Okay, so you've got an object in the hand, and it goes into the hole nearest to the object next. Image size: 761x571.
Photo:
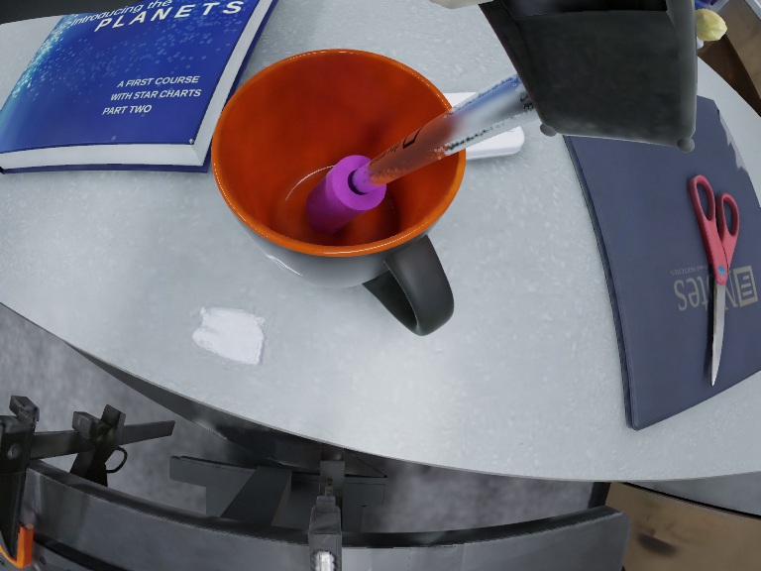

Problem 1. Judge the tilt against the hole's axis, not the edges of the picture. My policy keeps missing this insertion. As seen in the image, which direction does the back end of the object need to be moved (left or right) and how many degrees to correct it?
Right, 3 degrees
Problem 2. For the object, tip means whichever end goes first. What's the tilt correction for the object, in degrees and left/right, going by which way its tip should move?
3° left
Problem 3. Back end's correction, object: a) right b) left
a
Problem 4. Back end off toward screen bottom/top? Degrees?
Toward screen bottom, 6°
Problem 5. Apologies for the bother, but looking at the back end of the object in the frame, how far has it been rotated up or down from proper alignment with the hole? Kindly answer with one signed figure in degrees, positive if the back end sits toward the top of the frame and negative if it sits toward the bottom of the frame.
-6°
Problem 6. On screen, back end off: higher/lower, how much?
Lower, 6°
